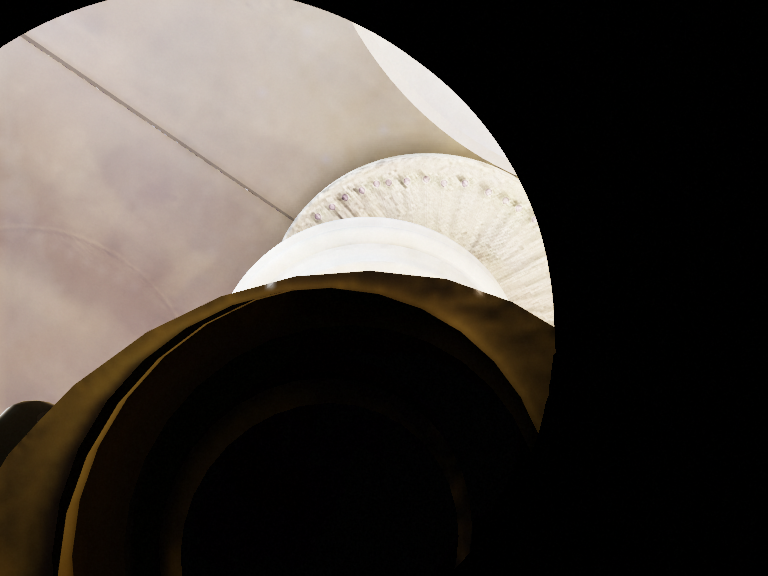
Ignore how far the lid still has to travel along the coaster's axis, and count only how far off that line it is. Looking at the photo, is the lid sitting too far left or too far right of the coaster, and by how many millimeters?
Too far left, 13 mm

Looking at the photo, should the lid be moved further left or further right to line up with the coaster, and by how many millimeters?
Further right, 13 mm

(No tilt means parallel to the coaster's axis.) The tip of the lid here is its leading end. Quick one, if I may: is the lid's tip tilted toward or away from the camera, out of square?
Away

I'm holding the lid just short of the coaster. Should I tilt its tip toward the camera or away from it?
Toward the camera.

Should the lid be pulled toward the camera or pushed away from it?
pulled

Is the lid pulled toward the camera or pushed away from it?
pushed

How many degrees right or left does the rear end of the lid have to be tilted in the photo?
9° left.

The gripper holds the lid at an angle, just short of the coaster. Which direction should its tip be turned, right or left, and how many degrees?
Right, 9 degrees

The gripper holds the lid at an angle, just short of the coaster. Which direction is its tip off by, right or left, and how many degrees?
Left, 9 degrees
